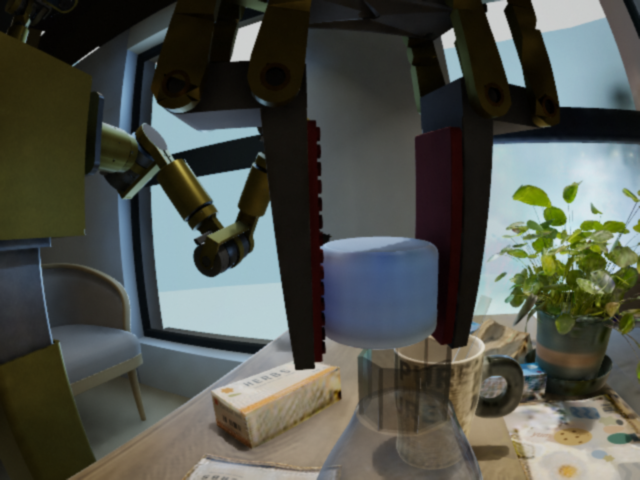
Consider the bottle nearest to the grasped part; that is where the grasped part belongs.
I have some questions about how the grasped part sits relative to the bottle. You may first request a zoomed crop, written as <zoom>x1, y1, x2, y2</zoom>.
<zoom>270, 210, 520, 460</zoom>
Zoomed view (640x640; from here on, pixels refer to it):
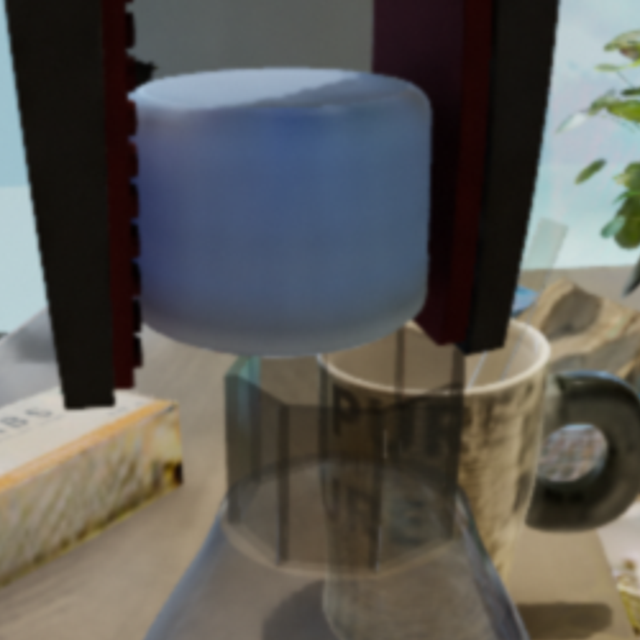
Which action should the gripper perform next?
Tilt the grasped part's top 2 degrees left and 5 degrees away from the camera, pivoting on its bottom. Shift the grasped part 8 mm right and 1 mm toward the camera. Then push it straight on.
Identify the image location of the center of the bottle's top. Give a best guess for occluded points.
(349, 363)
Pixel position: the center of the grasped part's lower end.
(274, 295)
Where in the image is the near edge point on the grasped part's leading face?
(267, 363)
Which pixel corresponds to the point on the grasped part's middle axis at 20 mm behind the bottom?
(275, 110)
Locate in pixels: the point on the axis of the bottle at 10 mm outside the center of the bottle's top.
(349, 273)
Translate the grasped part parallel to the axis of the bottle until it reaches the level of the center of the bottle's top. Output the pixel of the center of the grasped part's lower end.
(275, 360)
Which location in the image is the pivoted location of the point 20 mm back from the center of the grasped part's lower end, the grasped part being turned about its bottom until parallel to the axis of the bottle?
(268, 108)
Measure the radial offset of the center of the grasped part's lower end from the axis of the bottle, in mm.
8 mm
